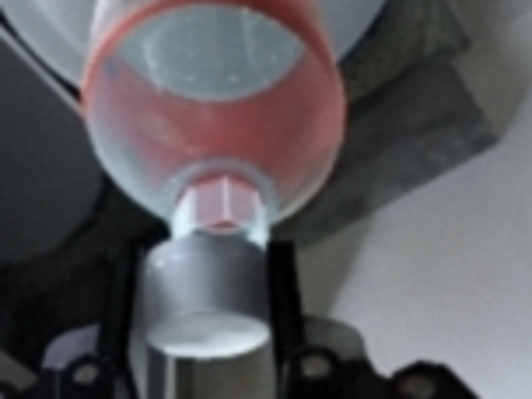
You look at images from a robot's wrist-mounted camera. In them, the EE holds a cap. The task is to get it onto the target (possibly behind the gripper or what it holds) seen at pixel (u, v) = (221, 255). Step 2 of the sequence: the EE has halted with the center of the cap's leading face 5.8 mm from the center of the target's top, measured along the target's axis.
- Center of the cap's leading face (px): [206, 262]
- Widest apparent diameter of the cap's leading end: 124 px
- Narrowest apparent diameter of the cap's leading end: 56 px
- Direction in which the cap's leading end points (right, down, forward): [-0.02, -0.88, 0.48]
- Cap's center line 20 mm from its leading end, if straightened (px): [207, 320]
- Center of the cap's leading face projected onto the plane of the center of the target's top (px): [205, 247]
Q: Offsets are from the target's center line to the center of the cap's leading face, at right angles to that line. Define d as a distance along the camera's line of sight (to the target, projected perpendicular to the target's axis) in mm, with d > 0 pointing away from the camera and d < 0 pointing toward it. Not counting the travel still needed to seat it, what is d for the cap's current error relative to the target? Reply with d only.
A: -3.0
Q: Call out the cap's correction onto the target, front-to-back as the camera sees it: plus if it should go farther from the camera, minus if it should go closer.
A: +3.0 mm
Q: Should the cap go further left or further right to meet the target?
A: right
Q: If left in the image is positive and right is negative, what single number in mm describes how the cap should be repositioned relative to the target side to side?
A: -4.0 mm
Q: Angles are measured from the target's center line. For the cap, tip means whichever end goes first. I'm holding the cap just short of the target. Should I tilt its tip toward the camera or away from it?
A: Away from the camera.
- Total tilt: 21 degrees
